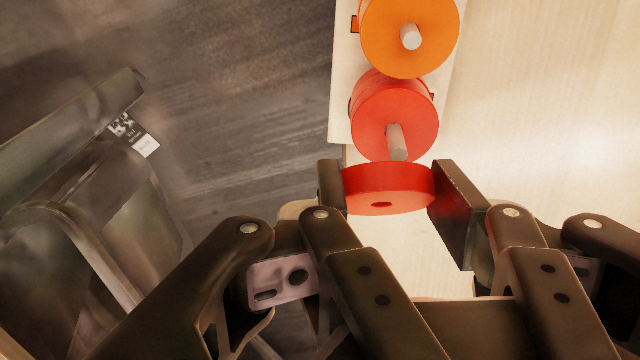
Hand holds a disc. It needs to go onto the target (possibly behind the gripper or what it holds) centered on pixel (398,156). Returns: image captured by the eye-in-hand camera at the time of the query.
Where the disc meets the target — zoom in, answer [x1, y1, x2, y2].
[310, 120, 450, 260]
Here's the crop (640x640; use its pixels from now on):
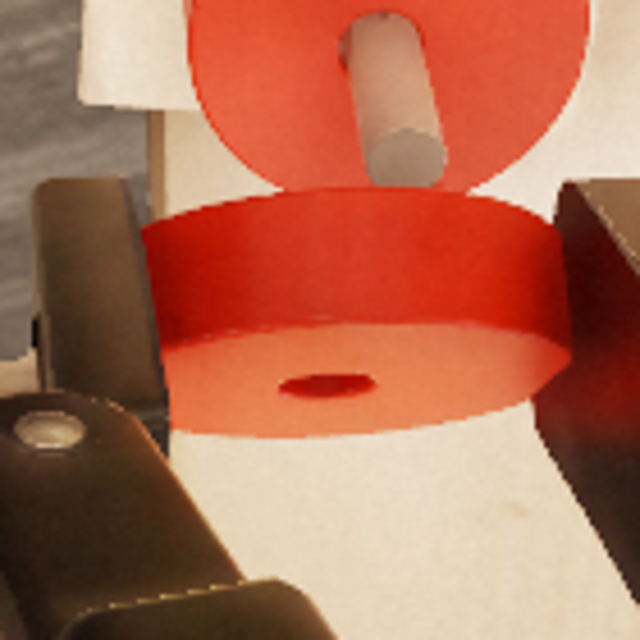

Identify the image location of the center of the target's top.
(406, 164)

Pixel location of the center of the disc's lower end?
(324, 261)

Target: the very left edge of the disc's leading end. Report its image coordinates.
(94, 281)

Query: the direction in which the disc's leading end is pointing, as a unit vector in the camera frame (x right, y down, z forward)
[-0.03, -0.95, 0.30]

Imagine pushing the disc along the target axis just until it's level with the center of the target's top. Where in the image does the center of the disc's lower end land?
(313, 177)

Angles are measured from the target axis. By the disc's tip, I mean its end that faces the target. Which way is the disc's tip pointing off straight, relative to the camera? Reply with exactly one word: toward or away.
toward

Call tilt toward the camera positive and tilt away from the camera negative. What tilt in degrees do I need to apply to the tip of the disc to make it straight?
-39°

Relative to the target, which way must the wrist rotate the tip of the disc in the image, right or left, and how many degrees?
Left, 5 degrees
